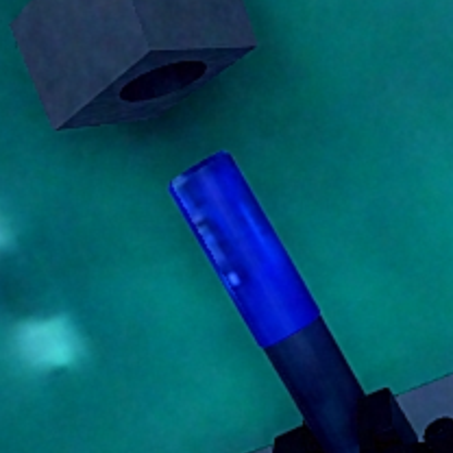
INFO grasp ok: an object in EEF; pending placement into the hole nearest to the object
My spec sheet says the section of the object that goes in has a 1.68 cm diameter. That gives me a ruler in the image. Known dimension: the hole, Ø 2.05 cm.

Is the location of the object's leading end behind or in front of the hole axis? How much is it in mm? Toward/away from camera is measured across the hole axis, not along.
2.0 mm in front
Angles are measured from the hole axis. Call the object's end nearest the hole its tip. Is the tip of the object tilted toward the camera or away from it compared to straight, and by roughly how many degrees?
Toward the camera, 6°
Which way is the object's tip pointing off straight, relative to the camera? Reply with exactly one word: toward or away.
toward
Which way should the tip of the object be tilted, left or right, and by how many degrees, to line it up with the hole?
Right, 10 degrees
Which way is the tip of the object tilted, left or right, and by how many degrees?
Left, 10 degrees
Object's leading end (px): [196, 166]
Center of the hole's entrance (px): [163, 81]
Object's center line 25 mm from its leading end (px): [253, 265]
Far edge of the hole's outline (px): [167, 94]
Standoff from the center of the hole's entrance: 19.4 mm
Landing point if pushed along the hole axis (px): [163, 78]
